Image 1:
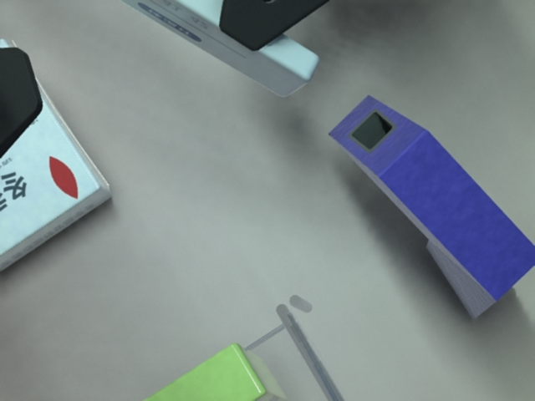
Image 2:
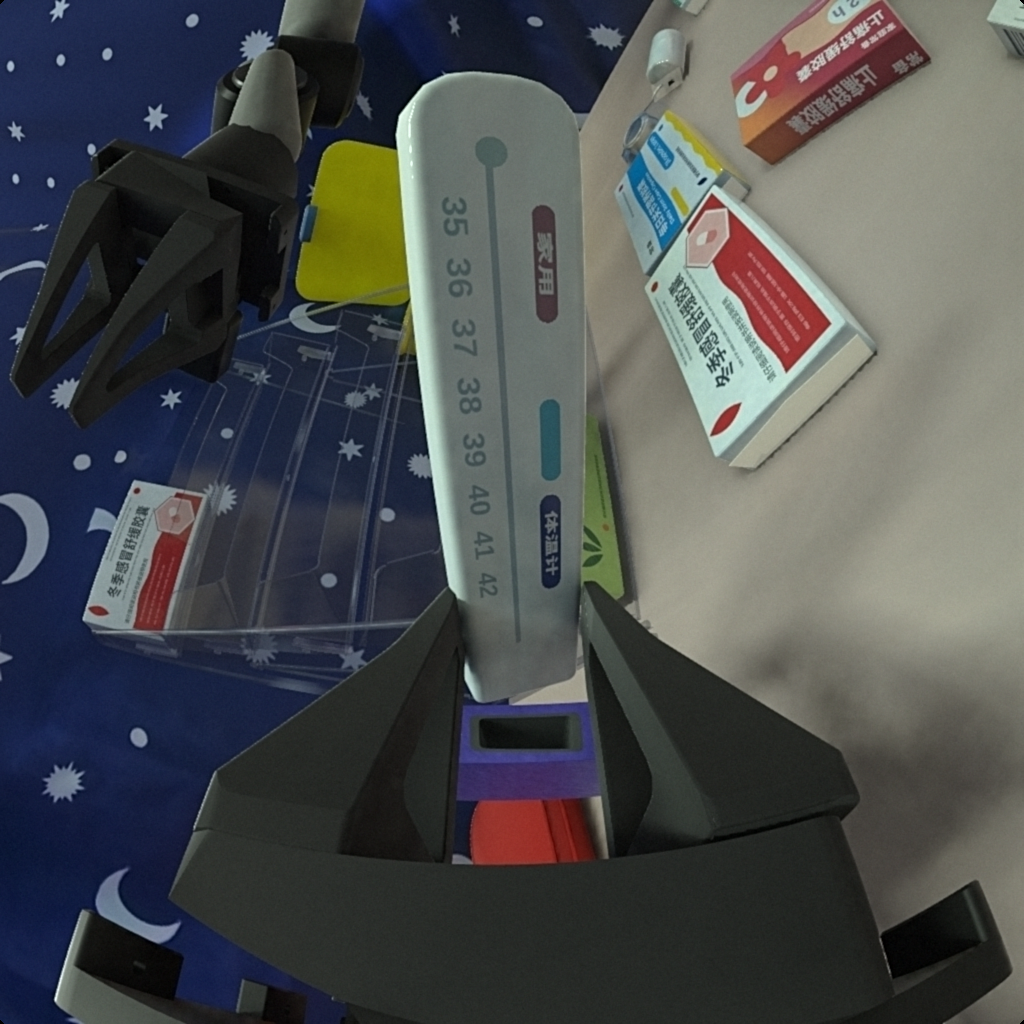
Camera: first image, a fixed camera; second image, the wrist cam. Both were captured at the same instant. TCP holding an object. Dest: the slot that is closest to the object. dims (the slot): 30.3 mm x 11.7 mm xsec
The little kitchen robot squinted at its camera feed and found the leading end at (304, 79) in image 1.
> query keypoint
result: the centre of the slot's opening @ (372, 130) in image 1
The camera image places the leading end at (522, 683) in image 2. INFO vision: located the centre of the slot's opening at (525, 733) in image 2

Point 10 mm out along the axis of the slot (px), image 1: (352, 109)
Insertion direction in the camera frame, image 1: [0.68, 0.69, 0.25]
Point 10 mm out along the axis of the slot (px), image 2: (524, 722)
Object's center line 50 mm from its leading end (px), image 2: (514, 528)
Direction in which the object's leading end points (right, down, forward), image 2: [0.05, 0.87, 0.50]
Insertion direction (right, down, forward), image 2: [0.05, 0.71, 0.70]
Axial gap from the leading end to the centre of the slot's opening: 29 mm
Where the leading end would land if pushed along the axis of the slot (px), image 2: (525, 720)
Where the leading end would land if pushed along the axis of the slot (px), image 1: (362, 139)
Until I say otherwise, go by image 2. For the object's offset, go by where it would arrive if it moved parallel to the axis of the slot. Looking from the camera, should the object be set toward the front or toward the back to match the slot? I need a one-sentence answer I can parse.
It should be set toward the front.
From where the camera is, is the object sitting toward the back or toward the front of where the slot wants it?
back
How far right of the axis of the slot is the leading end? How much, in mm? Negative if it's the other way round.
0
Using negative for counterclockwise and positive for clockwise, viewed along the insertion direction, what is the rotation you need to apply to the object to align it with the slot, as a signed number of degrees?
+21°
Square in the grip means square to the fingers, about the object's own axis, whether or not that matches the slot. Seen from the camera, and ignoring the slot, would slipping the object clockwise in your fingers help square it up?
Yes
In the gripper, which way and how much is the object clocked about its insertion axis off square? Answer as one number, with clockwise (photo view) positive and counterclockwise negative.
-20°
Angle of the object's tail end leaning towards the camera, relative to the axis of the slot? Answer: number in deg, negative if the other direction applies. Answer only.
-15
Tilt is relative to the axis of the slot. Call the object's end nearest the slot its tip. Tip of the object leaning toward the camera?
Yes
